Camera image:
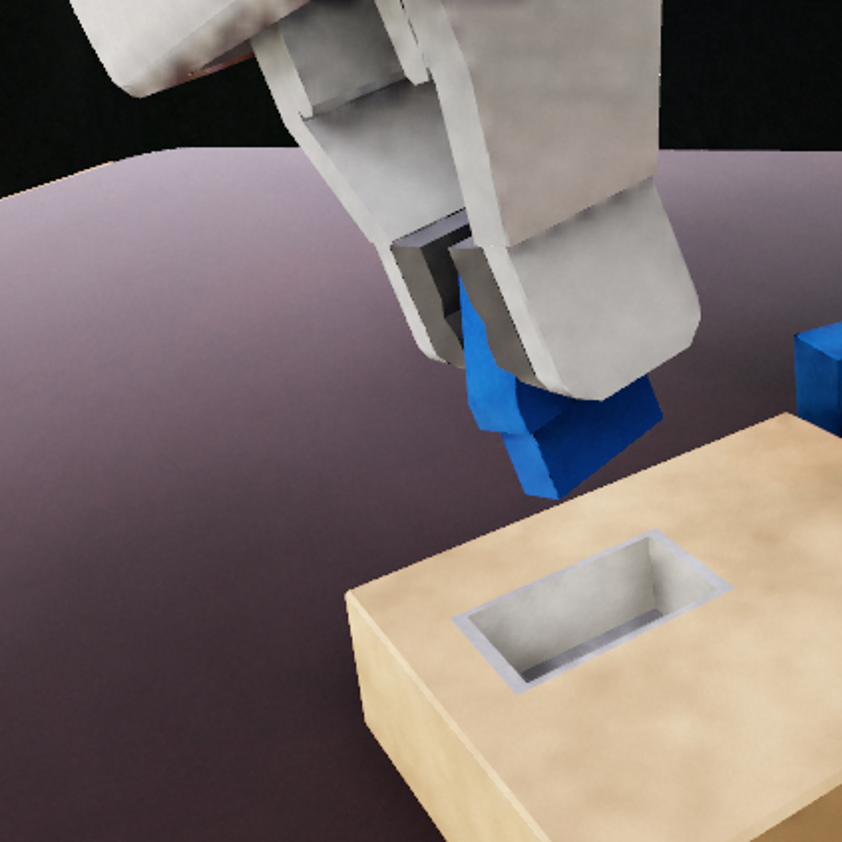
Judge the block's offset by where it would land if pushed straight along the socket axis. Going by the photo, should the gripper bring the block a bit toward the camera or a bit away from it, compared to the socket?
A bit toward the camera, 2 mm.
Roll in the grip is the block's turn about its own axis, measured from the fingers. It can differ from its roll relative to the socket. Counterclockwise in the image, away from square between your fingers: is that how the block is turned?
Yes
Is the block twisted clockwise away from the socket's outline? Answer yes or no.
No
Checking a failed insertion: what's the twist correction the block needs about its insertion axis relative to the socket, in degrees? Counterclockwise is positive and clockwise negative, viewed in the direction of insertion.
-12°
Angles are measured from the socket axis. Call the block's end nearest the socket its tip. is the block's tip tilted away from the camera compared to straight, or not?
no
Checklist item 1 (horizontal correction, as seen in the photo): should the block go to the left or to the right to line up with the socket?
Left
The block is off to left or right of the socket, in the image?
Right
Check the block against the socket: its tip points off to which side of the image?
Right
